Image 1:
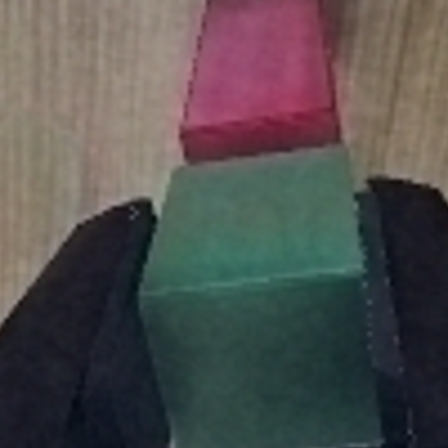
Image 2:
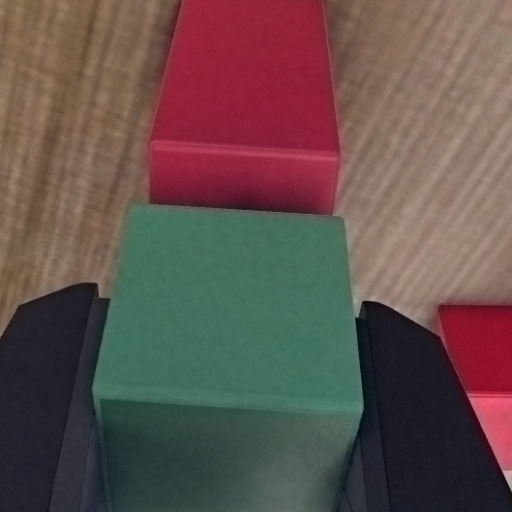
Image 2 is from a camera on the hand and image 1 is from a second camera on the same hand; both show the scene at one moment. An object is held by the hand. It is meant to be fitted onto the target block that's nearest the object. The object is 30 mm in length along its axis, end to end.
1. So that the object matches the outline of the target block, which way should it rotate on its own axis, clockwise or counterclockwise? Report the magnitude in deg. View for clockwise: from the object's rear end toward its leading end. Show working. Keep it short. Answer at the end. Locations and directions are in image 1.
Across its leading end, its midline runs from x=187, y=239 to x=358, y=217
Matched to the target block, that would run from x=187, y=239 to x=358, y=216
So it's rolled about 0°
Final answer: 0 deg

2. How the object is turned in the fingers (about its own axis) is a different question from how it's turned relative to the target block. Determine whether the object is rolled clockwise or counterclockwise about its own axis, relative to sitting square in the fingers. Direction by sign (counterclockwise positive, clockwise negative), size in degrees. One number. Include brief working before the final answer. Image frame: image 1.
Across its leading end, its midline runs from x=187, y=239 to x=358, y=217
Square in the fingers, that would run from x=187, y=238 to x=358, y=217
So it's rolled about 1° counterclockwise
Final answer: 1

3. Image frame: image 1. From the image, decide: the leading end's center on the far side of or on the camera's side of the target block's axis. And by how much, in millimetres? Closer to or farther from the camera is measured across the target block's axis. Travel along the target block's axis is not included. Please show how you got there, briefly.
Image 1: leading end at x=272, y=228, target block at x=270, y=189
Image 2: leading end at x=232, y=278, target block at x=239, y=225
Let g be the gap along the axis, d the offset away from image 1's camera, and s the offset to the right in image 1
s ≈ 0.4 mm
In image 1 it looks 6.2 mm out along the axis: 0.63 g + 0.78 d = 6.2
In image 2 it looks 7.8 mm out along the axis: 0.64 g - 0.76 d - 0.13 s = 7.8
Solving: g = 11.1 mm, d = -1.0 mm
Final answer: Camera's side, 1.0 mm

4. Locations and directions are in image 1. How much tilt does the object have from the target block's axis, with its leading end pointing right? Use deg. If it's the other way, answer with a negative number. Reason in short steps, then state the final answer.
Leading end at x=272, y=228
20 mm back along its center line: x=269, y=318
If it were straight, that would be at x=272, y=326
The difference has a component of 3.0 px left
At about 7.0 px/mm, that's 3.0 / 7.0 = 0.4 mm
Its rear end leans asin(0.4 / 20) = 1° that way, so its leading end points right
Final answer: 1

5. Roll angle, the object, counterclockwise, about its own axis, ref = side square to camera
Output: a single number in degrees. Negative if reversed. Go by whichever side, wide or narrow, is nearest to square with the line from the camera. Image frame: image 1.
11

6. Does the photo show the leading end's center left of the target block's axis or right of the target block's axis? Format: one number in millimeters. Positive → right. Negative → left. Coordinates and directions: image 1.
0.4

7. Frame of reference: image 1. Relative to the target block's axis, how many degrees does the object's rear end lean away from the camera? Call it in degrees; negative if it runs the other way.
-5

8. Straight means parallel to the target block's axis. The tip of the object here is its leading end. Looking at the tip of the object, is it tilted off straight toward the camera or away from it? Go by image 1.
Away
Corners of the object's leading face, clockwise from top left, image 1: x=170, y=164, x=347, y=140, x=369, y=288, x=203, y=309
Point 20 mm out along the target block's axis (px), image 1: x=270, y=272
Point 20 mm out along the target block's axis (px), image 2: x=234, y=319
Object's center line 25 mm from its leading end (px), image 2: x=224, y=434
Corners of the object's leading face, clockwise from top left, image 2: x=129, y=199, x=346, y=212, x=321, y=346, x=136, y=334
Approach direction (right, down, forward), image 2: [0.07, -0.56, 0.83]
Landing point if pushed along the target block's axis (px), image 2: x=235, y=229
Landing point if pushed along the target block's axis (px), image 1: x=273, y=185
